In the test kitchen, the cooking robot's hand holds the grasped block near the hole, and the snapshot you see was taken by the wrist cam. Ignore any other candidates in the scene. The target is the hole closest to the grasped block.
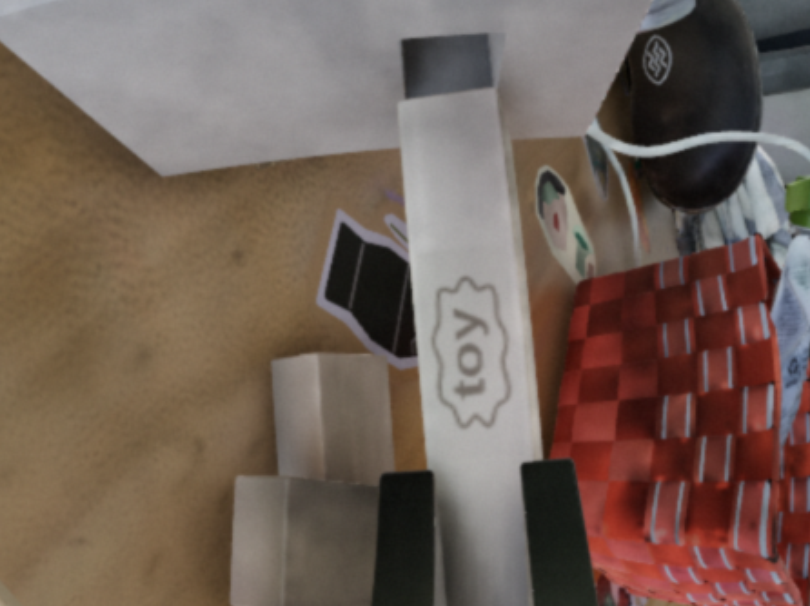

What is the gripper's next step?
Turn the grasped block 10 degrees clockwise, as seen from its back end. Shift the grasped block 3.1 mm toward the camera. Then push it straight in.
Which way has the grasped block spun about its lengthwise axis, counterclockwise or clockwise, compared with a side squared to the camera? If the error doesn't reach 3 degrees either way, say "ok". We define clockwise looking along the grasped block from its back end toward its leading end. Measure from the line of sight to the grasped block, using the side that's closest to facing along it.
Counterclockwise
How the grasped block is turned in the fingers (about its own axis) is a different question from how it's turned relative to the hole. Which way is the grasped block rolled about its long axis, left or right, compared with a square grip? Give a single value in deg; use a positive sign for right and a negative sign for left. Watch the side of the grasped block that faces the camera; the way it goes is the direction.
-6
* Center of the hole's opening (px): (451, 73)
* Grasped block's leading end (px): (458, 121)
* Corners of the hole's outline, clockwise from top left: (397, 39), (506, 32), (495, 102), (406, 108)
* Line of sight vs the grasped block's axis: 68 degrees
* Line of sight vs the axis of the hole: 64 degrees
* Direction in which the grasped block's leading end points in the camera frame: [-0.09, -1.00, 0.03]
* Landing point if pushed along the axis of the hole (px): (454, 81)
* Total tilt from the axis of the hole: 0 degrees
